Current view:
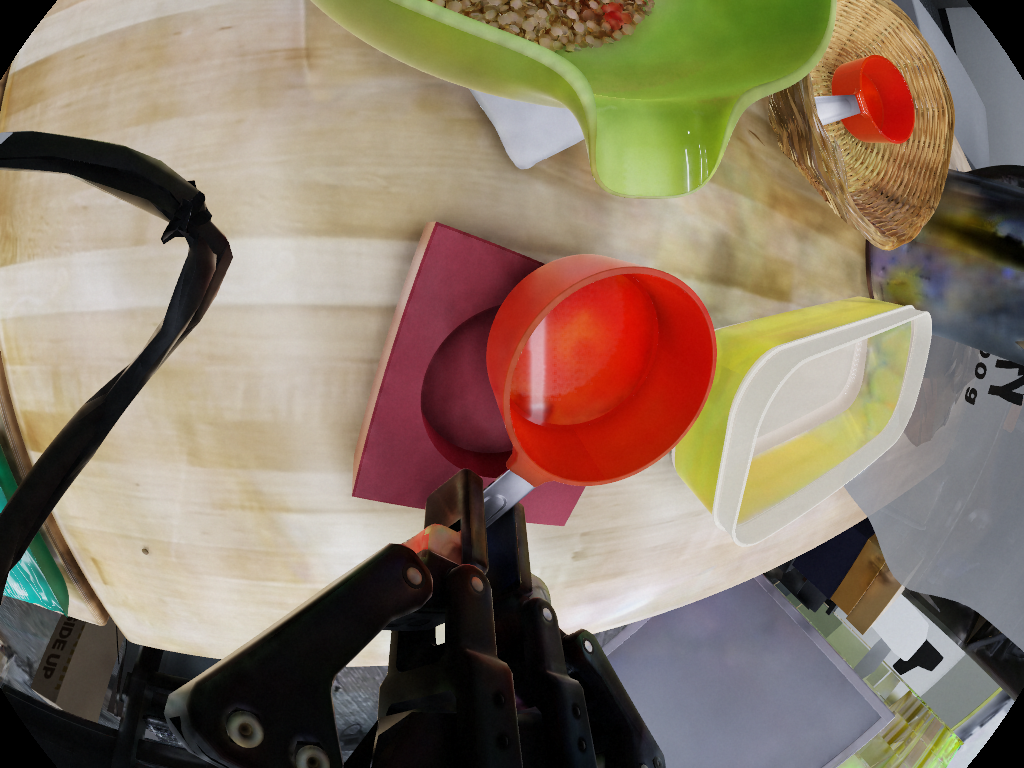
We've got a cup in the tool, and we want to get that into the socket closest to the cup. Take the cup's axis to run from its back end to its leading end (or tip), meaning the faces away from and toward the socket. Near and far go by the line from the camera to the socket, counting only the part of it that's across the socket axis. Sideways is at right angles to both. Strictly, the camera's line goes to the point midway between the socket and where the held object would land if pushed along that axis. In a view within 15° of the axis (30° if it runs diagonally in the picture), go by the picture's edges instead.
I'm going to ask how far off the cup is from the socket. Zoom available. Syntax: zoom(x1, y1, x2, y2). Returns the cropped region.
zoom(320, 30, 870, 580)
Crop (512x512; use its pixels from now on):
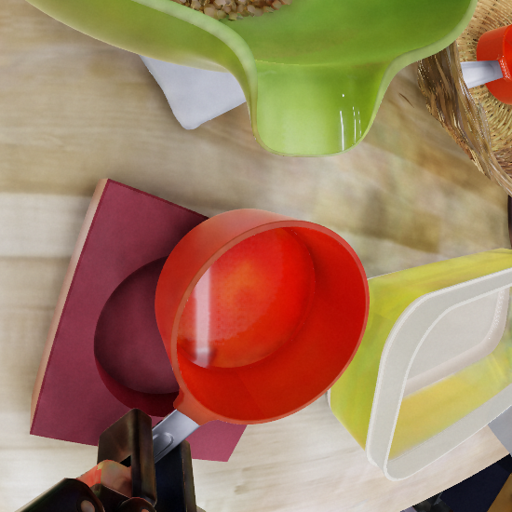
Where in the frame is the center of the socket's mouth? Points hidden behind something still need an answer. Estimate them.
(184, 342)
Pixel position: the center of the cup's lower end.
(241, 296)
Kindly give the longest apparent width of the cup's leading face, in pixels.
174
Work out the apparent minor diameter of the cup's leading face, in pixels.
150
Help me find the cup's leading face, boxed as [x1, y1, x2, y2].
[154, 208, 316, 372]
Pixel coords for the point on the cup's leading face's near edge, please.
(182, 236)
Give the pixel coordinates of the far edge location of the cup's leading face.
(287, 345)
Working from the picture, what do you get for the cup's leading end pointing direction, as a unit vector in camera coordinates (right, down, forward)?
[-0.24, -0.42, 0.87]
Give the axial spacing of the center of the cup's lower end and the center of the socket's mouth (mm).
5.0
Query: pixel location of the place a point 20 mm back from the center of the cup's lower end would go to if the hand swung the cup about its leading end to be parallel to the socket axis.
(266, 313)
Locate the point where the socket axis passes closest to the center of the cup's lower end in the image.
(188, 347)
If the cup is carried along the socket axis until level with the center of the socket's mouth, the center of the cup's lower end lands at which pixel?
(236, 293)
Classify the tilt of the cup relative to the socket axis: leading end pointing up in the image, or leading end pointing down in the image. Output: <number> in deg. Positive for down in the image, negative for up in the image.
-4
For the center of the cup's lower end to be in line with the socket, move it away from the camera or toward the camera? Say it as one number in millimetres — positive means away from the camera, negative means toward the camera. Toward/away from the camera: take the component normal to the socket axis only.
-2.4
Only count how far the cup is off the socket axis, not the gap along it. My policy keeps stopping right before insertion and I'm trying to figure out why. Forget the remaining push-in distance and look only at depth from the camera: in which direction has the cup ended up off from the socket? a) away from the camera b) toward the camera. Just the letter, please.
a
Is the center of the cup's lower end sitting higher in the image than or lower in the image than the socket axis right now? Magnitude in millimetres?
29.1 mm higher
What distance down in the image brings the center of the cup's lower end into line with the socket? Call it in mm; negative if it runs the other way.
29.1
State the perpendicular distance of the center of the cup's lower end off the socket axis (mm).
29.2
